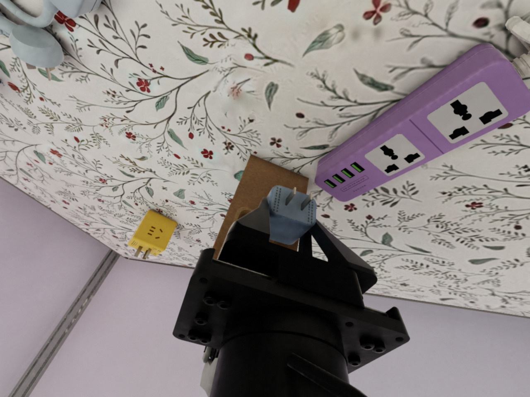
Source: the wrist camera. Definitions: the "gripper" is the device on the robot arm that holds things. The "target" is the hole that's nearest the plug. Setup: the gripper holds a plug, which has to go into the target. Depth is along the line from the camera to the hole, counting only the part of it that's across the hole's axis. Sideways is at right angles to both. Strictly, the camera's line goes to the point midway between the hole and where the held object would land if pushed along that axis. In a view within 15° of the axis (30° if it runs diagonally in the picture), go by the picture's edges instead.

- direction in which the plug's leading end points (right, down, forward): [-0.31, 0.53, 0.79]
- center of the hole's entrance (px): [256, 227]
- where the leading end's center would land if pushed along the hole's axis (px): [269, 234]
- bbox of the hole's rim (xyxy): [232, 207, 278, 248]
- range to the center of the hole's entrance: 22.2 cm
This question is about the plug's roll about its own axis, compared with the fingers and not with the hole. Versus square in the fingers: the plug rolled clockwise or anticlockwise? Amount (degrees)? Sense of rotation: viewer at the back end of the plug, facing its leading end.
anticlockwise, 2.4°
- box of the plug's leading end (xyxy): [252, 206, 296, 247]
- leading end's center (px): [276, 226]
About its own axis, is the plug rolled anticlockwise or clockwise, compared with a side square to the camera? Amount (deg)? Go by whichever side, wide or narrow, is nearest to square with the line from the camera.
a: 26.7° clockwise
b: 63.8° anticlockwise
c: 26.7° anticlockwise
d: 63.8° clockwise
c
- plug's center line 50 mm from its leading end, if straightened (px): [299, 196]
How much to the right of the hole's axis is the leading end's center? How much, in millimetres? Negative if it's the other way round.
14.1
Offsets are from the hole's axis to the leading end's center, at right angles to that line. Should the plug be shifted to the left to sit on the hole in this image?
Yes
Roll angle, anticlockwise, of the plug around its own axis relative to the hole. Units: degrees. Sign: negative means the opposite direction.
4.6
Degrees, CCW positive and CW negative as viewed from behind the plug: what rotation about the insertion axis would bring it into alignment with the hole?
-4.6°
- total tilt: 0.7°
